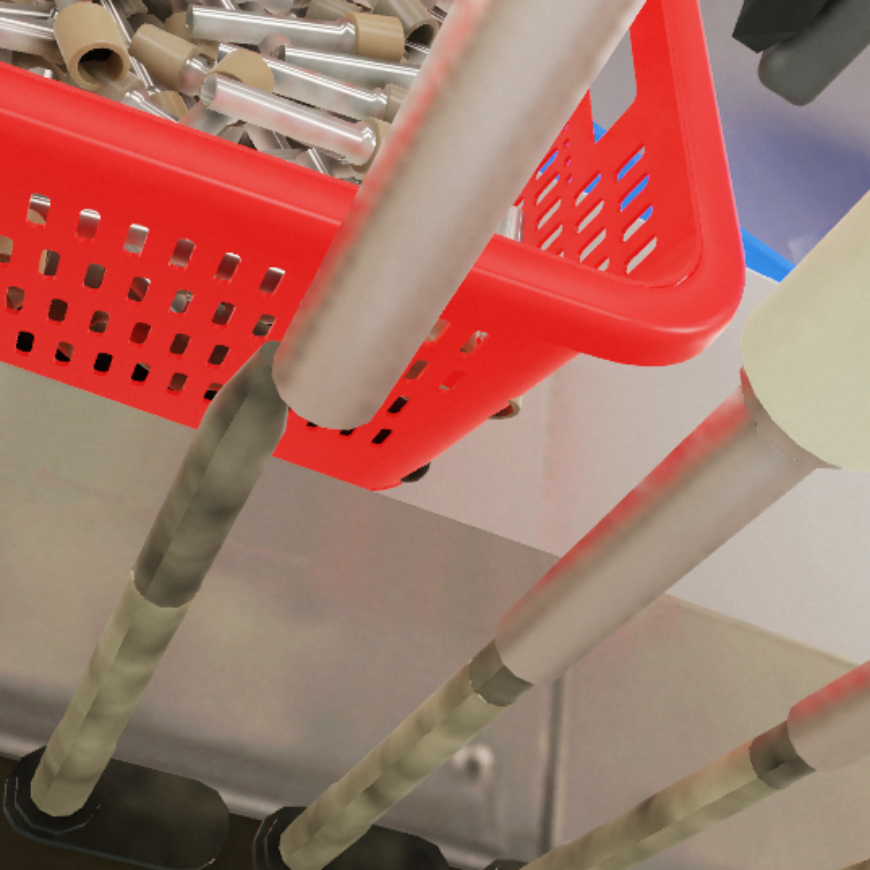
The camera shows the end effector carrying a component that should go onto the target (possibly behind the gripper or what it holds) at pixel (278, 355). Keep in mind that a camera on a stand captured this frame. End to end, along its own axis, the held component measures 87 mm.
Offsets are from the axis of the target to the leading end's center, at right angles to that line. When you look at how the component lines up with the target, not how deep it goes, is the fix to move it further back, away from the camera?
Yes

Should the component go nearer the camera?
No

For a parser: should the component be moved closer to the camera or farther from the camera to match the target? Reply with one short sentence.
It should be moved farther from the camera.

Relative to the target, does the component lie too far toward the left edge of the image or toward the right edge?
It lies too far toward the right edge.

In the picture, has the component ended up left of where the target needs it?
No

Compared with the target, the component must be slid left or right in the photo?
Left
